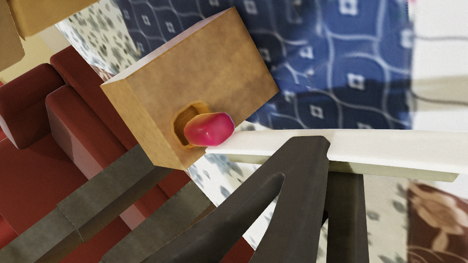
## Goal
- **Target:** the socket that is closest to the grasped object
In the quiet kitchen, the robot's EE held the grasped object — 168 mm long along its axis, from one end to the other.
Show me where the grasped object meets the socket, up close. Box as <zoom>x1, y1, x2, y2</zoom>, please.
<zoom>130, 70, 260, 200</zoom>
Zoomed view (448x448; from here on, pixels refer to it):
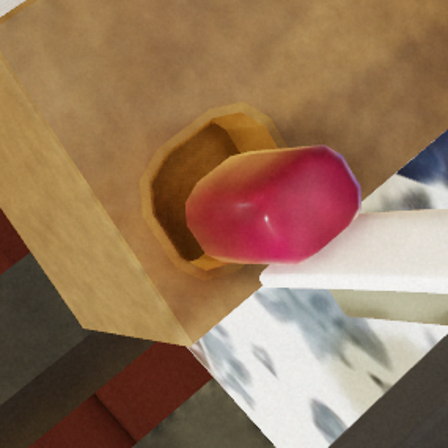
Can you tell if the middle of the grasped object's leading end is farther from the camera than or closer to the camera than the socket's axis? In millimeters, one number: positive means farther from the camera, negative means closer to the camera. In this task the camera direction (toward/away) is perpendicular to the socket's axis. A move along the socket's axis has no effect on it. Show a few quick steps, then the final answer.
Leading end at (231, 206), socket at (223, 190)
Gap along the axis ≈ 0.5 mm
Pushed straight in, it lands at (229, 206)
Its miss has a component of 5.5 px farther from the camera
Scale that way ≈ 7.02 px/mm
Offset = 5.5 / 7.02 = 0.8 mm
Final answer: 0.8
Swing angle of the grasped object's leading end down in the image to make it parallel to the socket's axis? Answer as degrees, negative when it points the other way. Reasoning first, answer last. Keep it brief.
Leading end at (231, 206)
30 mm back along its center line: (365, 206)
If it were straight, that would be at (363, 206)
The difference has a component of 0.1 px down in the image
At about 9.19 px/mm, that's 0.1 / 9.19 = 0.0 mm
Its tail end leans asin(0.0 / 30) = 0° that way
Final answer: 0
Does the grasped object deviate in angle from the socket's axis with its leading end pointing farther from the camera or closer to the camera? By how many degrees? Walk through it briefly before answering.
If it were straight, the grasped object would be seen about 29° from end-on
It's seen about 29° from end-on
Its tail end leans 29 - 29 = 0°
Final answer: 0°
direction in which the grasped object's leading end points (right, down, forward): [-0.56, 0.00, 0.83]
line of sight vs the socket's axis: 28°
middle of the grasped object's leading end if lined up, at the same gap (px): (225, 190)
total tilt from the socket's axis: 1°
